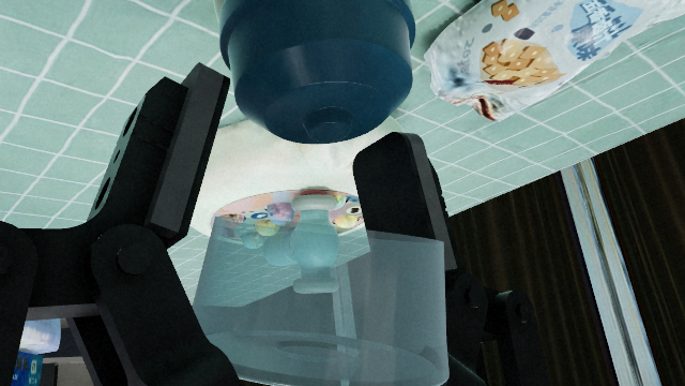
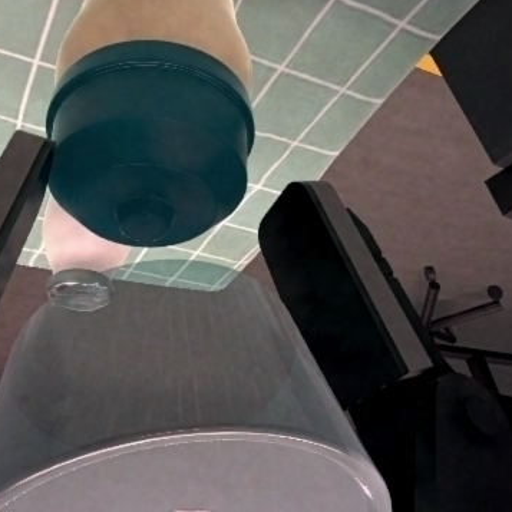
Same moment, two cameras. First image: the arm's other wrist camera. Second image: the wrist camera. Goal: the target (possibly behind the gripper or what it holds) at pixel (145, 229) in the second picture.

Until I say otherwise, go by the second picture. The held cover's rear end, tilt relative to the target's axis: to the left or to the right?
Right

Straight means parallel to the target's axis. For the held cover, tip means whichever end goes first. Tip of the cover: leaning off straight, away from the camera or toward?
Away

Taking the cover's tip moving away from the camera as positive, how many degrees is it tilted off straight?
19°

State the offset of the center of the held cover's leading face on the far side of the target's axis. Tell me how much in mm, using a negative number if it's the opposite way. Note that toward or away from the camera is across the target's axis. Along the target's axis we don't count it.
2.3

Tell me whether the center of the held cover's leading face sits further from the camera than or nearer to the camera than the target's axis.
Further

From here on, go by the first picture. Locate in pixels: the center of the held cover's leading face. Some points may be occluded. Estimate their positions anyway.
(329, 230)

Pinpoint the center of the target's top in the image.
(329, 132)

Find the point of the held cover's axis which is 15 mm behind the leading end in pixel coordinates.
(321, 302)

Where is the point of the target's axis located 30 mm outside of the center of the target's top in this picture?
(343, 257)

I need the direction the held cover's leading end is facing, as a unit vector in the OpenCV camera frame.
[0.11, -0.99, 0.11]

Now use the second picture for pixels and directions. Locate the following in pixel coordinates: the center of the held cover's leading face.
(157, 368)

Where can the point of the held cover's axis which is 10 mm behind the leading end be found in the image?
(162, 430)

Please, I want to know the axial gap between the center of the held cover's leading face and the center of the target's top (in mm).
24.7

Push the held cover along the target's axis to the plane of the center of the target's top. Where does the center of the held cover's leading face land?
(162, 236)

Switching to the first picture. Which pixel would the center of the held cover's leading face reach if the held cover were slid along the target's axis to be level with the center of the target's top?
(318, 126)

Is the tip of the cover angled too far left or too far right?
Too far right

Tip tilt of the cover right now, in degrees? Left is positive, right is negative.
-13°
